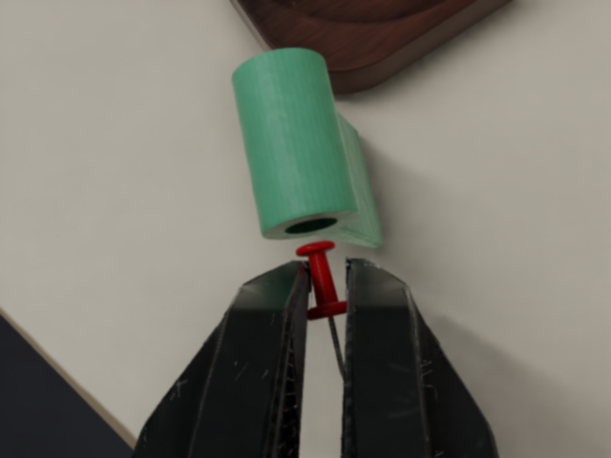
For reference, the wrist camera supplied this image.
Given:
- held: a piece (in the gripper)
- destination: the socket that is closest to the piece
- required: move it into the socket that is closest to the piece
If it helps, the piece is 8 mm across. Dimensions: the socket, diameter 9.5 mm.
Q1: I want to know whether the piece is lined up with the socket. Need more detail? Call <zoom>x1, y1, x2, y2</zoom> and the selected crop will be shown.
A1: <zoom>190, 140, 420, 370</zoom>
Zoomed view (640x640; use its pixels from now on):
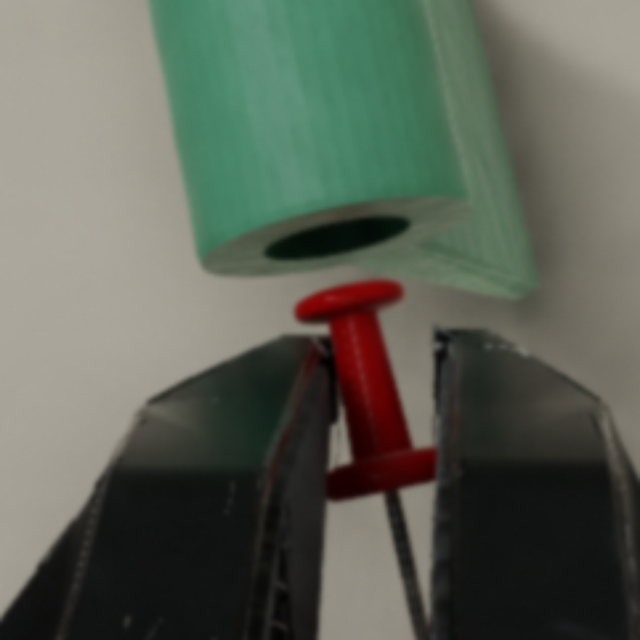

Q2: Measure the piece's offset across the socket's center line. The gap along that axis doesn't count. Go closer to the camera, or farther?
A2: Farther.

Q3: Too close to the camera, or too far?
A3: Too close.

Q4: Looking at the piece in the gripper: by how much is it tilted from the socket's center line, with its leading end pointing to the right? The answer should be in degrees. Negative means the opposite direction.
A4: -0.4

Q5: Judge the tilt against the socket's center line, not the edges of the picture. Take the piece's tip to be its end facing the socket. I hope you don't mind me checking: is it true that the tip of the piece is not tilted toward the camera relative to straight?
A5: No

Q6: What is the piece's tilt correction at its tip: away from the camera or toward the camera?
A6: The tip needs 3.7° away from the camera.
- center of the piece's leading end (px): x=345, y=285
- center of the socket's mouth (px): x=337, y=239
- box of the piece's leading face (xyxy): [289, 271, 400, 298]
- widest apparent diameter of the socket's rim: 150 px
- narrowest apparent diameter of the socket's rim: 32 px
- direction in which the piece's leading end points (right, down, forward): [-0.21, -0.97, 0.15]
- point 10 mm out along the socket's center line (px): x=370, y=393
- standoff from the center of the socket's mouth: 3.4 mm
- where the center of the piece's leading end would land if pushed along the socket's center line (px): x=334, y=231
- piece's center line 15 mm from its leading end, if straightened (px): x=397, y=527
